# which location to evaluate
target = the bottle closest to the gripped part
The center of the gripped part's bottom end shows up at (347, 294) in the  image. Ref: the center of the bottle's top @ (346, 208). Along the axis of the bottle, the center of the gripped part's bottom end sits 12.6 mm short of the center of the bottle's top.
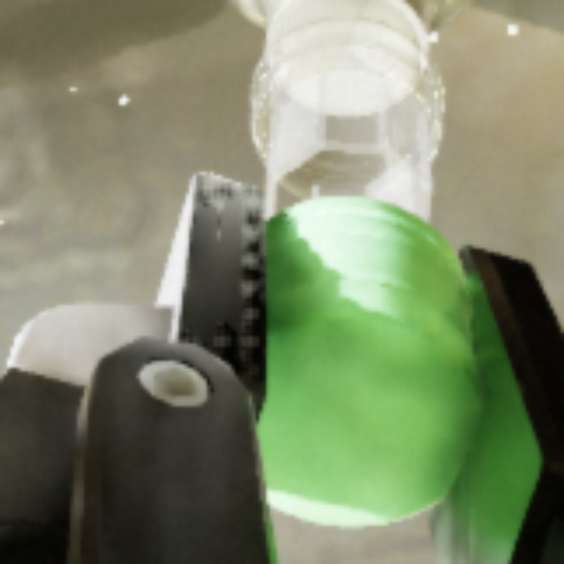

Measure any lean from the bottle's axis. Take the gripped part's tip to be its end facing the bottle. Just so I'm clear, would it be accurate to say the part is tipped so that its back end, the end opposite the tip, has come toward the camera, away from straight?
Yes
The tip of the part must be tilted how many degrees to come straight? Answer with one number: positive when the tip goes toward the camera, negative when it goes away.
+5°
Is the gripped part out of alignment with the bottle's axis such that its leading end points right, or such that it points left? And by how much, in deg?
0°
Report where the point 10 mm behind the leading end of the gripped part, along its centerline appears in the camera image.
(347, 367)
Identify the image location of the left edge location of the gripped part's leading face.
(228, 291)
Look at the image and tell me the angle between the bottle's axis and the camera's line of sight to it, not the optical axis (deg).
42
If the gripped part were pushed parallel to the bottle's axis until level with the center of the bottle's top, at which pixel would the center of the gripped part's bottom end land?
(347, 209)
